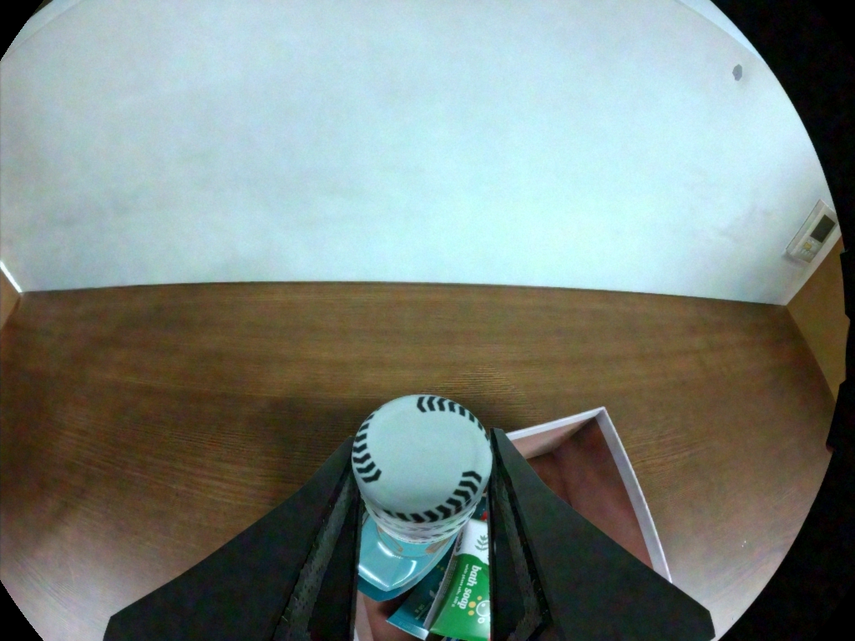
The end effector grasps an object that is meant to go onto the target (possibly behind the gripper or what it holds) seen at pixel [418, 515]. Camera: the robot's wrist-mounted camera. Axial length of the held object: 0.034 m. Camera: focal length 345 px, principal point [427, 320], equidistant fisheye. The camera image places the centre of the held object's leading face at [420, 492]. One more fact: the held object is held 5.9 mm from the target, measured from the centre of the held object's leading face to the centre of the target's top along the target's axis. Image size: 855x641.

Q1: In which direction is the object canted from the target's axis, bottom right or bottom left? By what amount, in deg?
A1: 4° right
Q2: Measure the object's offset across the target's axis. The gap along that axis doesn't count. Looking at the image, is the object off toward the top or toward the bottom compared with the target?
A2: It's off toward the top of the image.
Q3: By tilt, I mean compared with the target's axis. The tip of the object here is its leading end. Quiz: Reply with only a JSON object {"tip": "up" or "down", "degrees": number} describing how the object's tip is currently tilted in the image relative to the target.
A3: {"tip": "down", "degrees": 6}
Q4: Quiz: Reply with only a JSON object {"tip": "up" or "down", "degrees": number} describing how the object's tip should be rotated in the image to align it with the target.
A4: {"tip": "up", "degrees": 6}
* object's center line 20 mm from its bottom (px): [421, 471]
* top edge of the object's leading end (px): [420, 445]
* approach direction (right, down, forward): [-0.10, 0.62, 0.78]
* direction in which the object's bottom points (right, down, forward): [-0.03, 0.70, 0.72]
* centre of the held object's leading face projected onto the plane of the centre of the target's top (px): [419, 495]
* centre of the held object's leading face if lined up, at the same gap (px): [420, 513]
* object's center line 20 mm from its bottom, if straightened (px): [426, 479]
